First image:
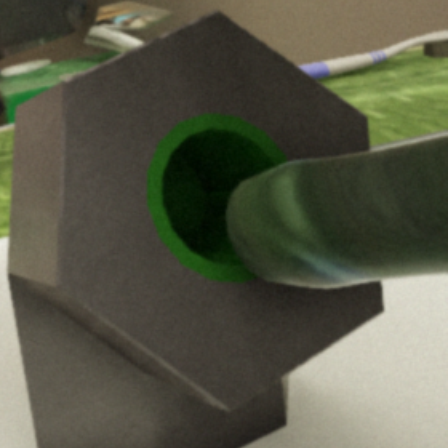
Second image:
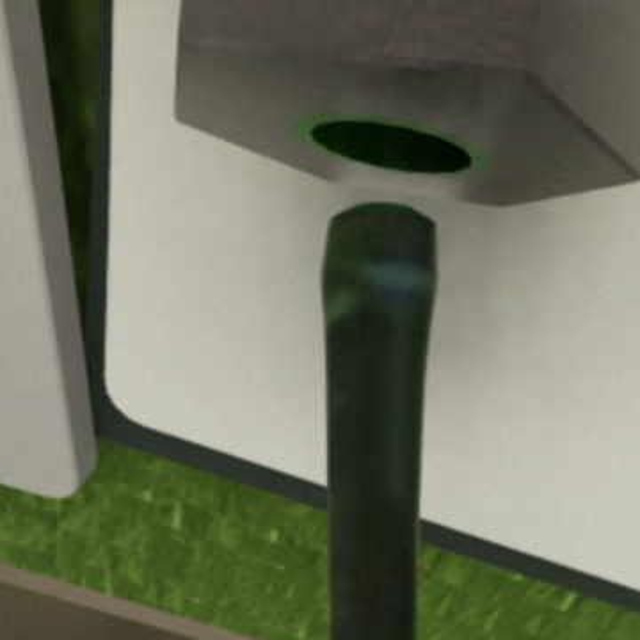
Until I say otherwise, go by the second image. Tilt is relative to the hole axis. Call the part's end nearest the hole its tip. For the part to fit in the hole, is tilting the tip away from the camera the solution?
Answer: No
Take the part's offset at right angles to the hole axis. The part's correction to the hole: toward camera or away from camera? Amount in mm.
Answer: Toward camera, 5 mm.
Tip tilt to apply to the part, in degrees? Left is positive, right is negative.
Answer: -9°
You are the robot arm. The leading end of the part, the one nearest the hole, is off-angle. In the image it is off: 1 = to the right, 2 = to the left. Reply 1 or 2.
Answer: 2
